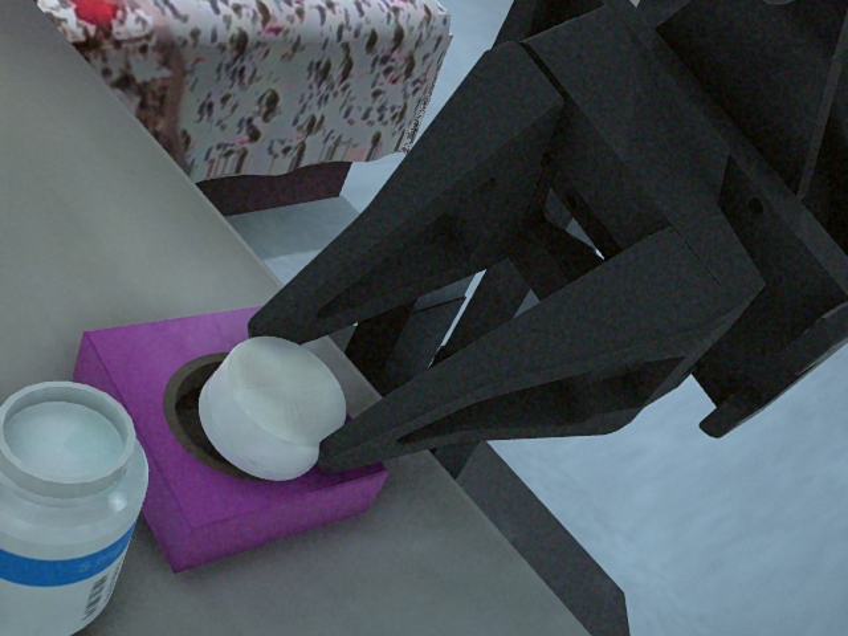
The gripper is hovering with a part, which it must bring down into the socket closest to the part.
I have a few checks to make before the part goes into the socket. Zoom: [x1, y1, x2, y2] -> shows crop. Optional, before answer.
[80, 290, 380, 590]
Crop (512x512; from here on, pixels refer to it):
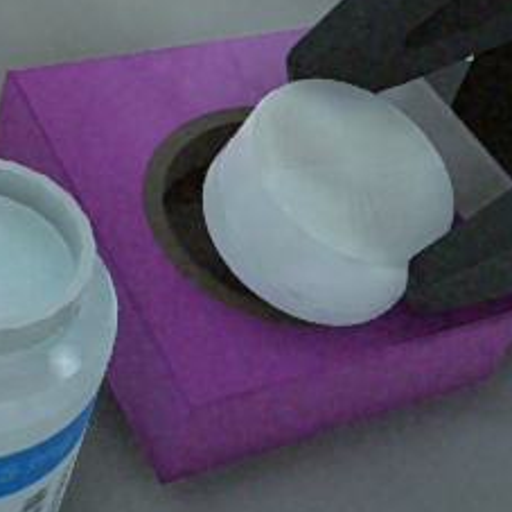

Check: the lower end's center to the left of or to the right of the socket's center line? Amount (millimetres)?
3 mm right

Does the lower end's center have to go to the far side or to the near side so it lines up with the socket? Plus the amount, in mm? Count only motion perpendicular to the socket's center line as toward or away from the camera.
4 mm to the far side

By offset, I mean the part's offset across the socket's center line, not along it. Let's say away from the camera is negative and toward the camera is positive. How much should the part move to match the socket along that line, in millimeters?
-4 mm
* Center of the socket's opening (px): x=288, y=210
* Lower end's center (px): x=309, y=226
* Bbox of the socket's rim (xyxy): [162, 119, 407, 309]
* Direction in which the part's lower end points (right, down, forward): [-0.55, 0.62, 0.56]
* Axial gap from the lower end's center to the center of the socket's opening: 3 mm
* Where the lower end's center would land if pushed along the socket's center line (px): x=302, y=241
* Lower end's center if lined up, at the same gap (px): x=294, y=194
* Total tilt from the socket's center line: 12°
